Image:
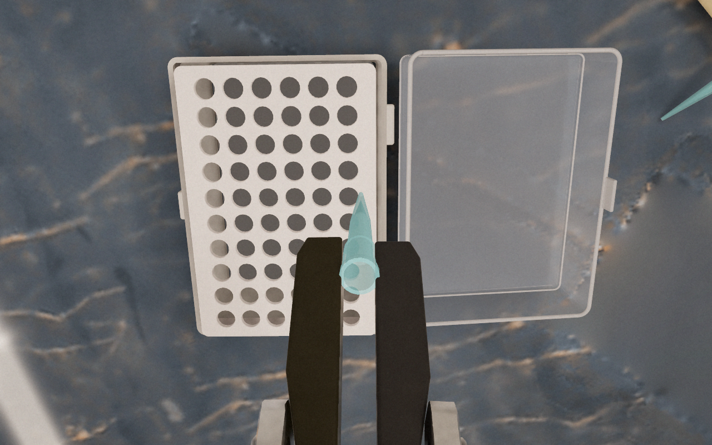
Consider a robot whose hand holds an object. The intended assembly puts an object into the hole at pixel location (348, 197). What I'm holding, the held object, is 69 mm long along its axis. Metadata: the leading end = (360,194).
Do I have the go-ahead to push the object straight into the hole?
No. Move the object 4.8 mm left and 6.1 mm down in the image. Then push it straight in.
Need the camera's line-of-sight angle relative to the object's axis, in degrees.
16°
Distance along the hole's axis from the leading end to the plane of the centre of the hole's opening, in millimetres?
Can't tell exactly from nearly end-on: probably 6 to 28 mm. A look from the side would help.
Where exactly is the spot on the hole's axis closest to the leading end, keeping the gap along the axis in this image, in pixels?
(347,210)
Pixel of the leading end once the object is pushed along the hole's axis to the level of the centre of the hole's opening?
(360,182)
